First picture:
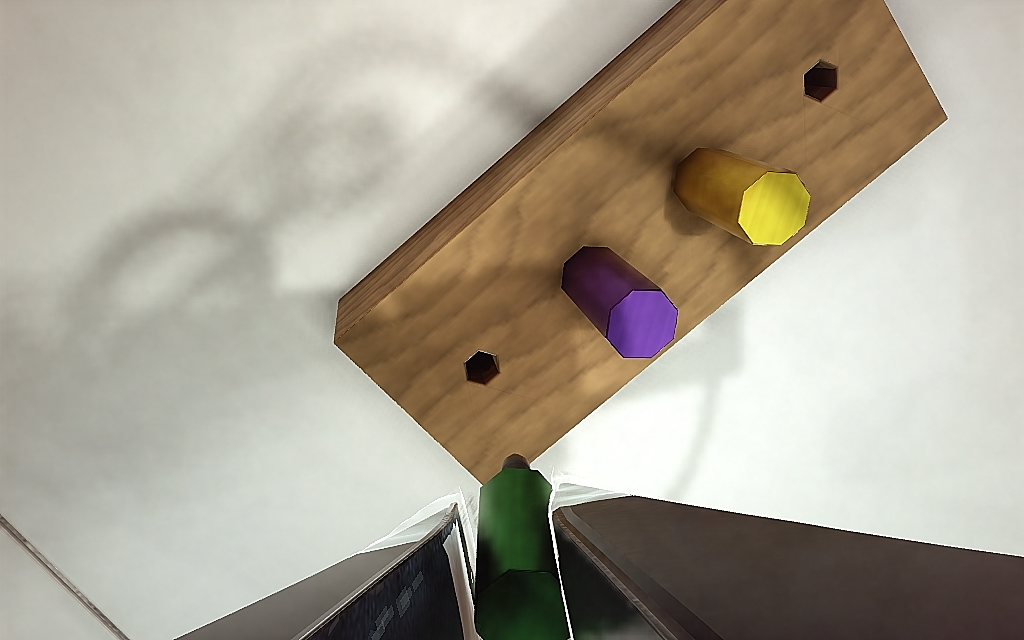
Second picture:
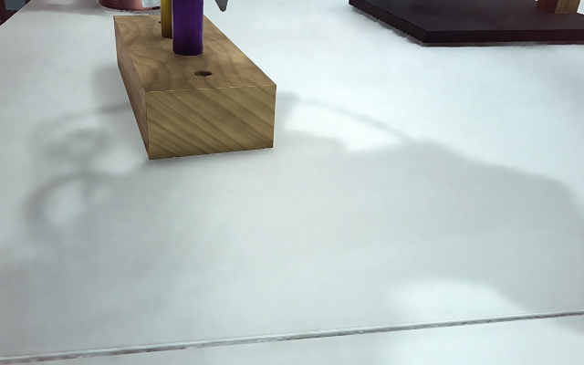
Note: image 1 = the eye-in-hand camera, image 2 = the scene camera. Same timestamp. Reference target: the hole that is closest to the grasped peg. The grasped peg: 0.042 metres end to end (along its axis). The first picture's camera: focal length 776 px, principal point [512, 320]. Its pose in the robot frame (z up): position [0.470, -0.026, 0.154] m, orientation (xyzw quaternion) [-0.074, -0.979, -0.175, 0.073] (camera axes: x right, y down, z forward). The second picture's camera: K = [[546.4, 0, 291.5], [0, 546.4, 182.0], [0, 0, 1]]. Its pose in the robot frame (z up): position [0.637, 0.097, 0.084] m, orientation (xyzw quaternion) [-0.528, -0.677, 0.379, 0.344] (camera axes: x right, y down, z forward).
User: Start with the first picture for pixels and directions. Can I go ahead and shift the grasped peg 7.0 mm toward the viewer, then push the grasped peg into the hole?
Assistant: Not yet. Tilt the grasped peg's back end 6 deg to the right and 8 deg away from the viewer, pivoting on its leading end. Then make that move, and guide it straight in.
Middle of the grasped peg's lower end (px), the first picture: [514, 457]
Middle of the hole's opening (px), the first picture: [482, 368]
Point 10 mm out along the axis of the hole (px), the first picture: [490, 391]
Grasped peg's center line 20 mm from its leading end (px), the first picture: [518, 517]
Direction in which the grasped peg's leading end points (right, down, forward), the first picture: [-0.02, -0.23, 0.97]
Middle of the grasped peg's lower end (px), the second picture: [223, 11]
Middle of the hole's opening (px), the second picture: [202, 73]
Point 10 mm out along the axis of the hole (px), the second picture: [202, 44]
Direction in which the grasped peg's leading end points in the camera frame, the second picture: [0.08, 0.82, 0.56]
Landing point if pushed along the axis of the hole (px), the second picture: [223, 74]
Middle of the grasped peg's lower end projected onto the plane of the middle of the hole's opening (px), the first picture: [495, 400]
